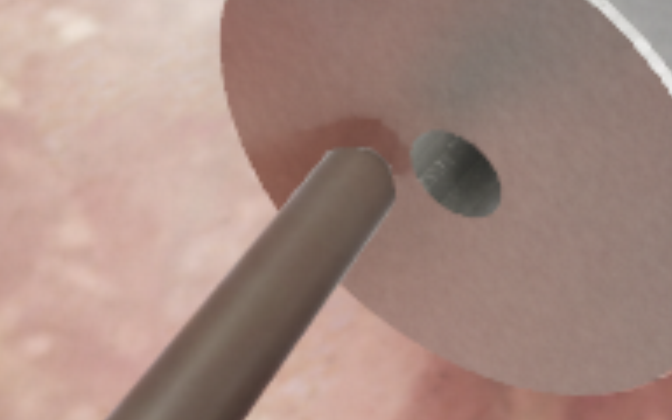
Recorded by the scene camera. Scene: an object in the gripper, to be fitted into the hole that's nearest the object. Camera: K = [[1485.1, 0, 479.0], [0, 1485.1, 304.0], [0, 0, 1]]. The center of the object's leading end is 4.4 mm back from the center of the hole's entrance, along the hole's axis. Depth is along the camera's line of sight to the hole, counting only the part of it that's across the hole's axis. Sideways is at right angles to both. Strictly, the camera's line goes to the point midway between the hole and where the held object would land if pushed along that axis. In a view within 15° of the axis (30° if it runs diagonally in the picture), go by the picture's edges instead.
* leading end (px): (369, 167)
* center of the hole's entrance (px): (455, 175)
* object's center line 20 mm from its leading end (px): (243, 331)
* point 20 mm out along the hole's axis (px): (314, 329)
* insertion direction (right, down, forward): [0.52, -0.63, 0.58]
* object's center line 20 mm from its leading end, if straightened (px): (216, 323)
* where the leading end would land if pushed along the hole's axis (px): (399, 136)
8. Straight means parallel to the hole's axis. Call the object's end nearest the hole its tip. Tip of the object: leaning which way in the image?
Left
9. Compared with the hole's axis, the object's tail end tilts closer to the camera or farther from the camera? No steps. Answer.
closer
